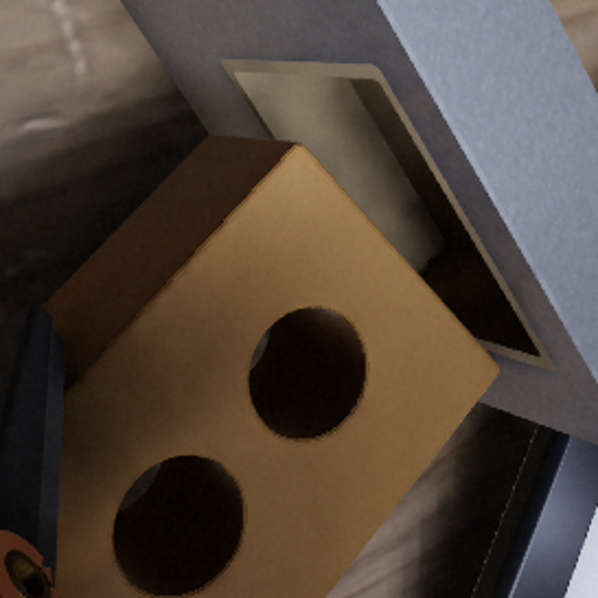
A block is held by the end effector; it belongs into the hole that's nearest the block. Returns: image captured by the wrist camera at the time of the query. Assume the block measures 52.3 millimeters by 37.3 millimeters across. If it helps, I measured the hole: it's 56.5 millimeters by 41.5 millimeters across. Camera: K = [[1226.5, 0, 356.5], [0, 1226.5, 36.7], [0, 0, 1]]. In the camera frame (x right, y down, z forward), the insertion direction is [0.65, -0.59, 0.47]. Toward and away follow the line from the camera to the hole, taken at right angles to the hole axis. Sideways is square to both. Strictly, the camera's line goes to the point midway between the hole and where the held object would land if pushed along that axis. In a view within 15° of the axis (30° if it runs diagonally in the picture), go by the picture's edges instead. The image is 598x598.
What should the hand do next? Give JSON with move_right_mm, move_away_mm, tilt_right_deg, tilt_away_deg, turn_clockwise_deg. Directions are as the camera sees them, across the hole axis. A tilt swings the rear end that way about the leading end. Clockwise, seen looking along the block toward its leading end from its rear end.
{"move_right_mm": -0.4, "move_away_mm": -5.3, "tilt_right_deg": -3, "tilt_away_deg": -7, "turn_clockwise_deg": 7}
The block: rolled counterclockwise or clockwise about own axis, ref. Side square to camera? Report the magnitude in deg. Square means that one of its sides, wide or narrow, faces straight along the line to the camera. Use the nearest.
clockwise, 25°
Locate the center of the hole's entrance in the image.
(382, 210)
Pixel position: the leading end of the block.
(351, 244)
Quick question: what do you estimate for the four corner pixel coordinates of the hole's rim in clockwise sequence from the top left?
(232, 71), (377, 79), (542, 358), (385, 310)
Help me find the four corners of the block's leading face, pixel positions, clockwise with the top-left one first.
(211, 129), (301, 138), (504, 369), (391, 328)
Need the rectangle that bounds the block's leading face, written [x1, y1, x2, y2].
[211, 129, 504, 369]
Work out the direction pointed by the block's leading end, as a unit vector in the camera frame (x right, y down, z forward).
[0.64, -0.68, 0.36]
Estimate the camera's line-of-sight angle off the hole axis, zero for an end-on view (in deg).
67°
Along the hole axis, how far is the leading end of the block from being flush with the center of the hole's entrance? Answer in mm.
6.1 mm
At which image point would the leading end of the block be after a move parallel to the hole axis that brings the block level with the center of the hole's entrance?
(375, 220)
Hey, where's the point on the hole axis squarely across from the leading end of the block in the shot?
(358, 234)
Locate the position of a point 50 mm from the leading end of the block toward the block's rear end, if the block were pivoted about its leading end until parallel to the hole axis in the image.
(131, 470)
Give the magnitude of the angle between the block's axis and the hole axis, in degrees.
8°
